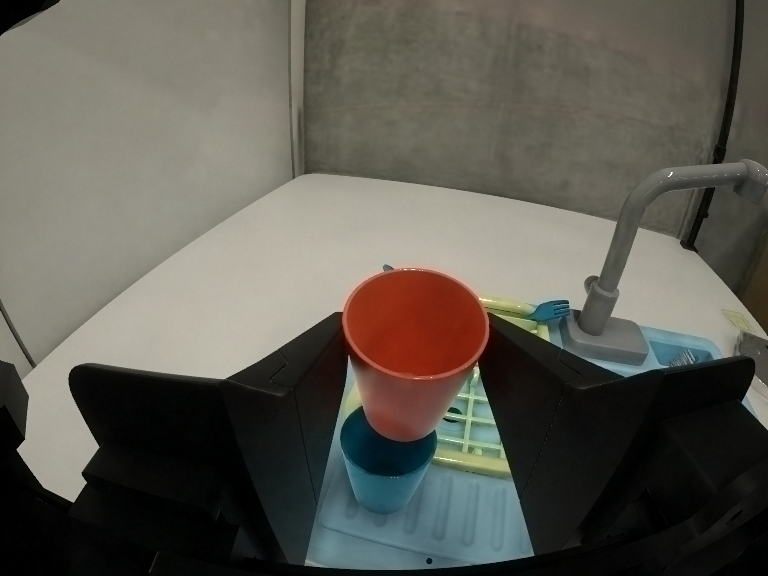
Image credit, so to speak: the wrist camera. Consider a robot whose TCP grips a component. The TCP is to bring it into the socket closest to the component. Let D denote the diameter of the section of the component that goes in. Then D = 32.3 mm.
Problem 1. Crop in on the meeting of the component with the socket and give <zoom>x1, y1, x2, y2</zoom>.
<zoom>280, 270, 560, 550</zoom>
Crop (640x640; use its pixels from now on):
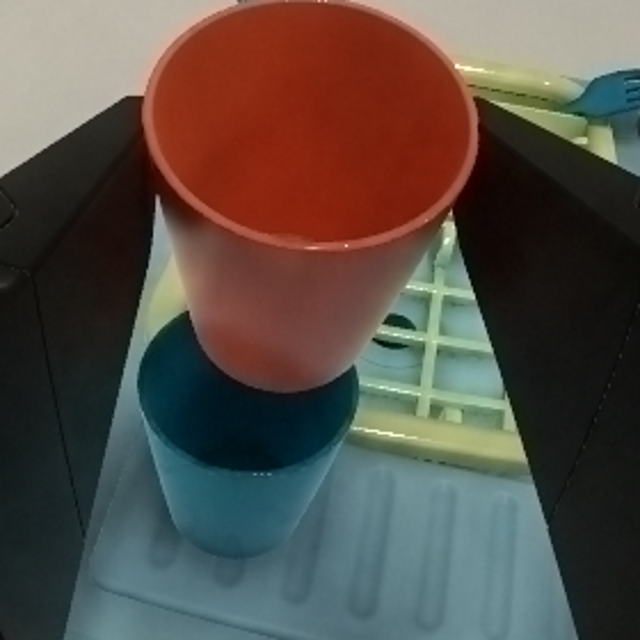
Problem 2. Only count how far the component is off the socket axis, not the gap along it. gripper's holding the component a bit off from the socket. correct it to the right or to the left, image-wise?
to the left
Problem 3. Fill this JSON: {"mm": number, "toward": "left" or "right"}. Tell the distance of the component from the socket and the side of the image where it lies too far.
{"mm": 4, "toward": "right"}
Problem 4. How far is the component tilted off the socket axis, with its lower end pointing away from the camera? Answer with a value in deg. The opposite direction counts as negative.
11
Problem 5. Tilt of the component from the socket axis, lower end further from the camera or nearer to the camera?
further
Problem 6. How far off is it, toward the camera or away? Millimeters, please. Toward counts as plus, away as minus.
-3 mm
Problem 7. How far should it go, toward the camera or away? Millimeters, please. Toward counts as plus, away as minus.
+3 mm
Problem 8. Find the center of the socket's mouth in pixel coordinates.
(248, 380)
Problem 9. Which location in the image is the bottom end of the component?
(282, 311)
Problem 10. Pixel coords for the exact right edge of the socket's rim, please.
(353, 390)
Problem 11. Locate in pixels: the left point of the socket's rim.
(145, 366)
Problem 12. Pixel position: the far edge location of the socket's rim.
(259, 301)
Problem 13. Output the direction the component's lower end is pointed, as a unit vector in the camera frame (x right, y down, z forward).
[-0.03, 0.72, 0.69]
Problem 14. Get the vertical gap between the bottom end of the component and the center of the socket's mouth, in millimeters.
18
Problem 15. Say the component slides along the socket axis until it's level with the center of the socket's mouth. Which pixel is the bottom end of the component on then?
(274, 369)
